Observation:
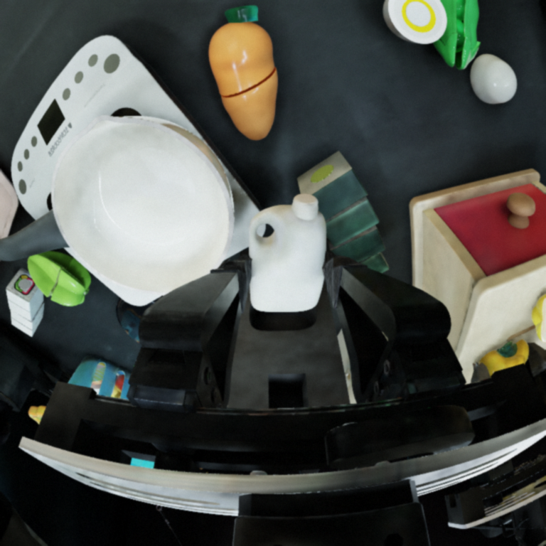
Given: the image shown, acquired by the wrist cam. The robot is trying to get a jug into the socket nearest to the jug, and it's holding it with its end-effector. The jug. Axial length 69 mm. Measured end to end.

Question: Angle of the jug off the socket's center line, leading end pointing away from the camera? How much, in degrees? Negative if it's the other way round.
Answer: 2

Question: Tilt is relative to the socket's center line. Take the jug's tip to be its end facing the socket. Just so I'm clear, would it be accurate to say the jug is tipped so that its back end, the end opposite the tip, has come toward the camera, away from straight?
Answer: Yes

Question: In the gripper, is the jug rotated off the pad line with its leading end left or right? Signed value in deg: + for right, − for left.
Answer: -2

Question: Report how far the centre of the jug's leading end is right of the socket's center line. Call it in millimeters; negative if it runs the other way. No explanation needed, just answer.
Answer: 0

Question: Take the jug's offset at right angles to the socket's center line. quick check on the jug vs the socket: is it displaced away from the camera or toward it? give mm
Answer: toward the camera, 2 mm

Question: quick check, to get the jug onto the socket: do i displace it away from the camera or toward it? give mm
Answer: away from the camera, 2 mm

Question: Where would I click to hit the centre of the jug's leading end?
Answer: [284, 295]

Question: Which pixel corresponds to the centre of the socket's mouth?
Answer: [283, 312]

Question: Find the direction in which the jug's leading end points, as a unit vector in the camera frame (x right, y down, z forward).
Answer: [-0.03, 0.72, 0.69]

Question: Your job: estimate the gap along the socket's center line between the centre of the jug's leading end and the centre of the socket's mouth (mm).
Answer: 19

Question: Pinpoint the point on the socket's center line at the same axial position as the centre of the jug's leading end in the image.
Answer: [284, 293]

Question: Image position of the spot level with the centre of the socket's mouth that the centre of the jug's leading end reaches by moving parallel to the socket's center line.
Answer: [282, 314]
